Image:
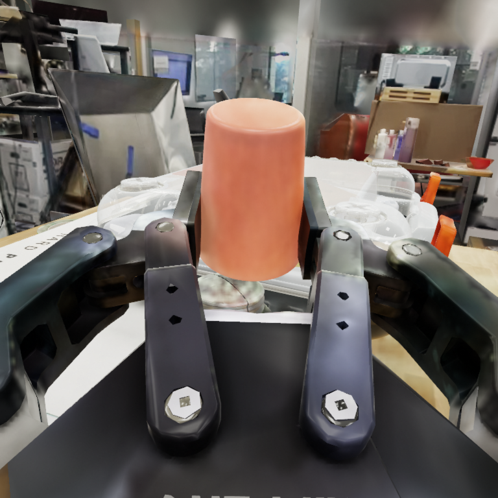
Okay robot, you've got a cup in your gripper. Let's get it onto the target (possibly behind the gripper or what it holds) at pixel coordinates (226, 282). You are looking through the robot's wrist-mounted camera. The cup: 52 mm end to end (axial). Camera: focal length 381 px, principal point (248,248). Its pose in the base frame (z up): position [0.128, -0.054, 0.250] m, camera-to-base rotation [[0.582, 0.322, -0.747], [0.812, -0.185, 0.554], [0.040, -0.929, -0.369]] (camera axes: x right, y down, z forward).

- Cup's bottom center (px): (249,246)
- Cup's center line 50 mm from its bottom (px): (255,119)
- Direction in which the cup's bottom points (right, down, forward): [-0.04, 0.78, 0.62]
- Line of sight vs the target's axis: 63°
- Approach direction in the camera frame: [-0.04, 0.93, 0.37]
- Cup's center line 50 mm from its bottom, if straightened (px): (255,110)
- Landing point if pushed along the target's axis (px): (247,283)
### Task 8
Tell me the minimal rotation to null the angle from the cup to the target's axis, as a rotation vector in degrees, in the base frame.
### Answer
[-10, -14, 0]
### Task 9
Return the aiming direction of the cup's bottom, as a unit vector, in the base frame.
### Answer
[-0.24, 0.17, -0.96]
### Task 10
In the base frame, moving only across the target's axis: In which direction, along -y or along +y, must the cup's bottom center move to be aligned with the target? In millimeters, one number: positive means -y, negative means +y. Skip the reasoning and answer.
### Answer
7.1
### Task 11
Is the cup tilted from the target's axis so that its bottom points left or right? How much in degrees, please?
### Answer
0°
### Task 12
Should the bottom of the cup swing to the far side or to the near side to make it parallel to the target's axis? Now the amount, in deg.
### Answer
Near side, 17°
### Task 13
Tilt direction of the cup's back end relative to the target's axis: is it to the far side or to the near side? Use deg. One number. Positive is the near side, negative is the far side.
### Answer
17
